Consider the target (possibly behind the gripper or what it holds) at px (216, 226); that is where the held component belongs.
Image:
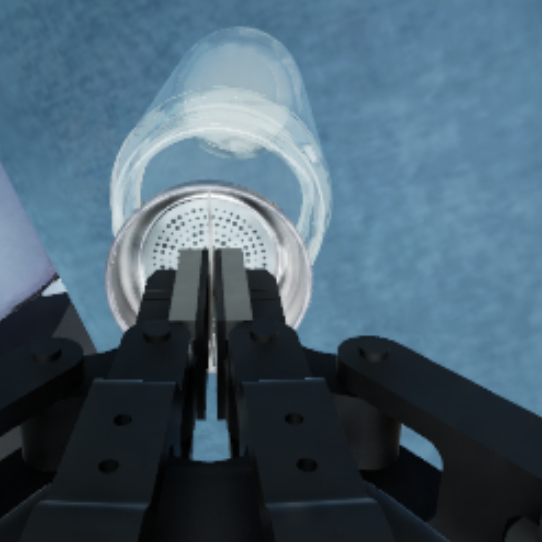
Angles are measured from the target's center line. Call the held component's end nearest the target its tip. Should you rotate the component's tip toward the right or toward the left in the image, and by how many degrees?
Toward the right, 3°
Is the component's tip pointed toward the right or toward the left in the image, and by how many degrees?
Toward the left, 3°
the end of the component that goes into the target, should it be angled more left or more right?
right
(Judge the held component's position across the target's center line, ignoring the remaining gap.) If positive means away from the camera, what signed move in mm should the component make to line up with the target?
-6.1 mm
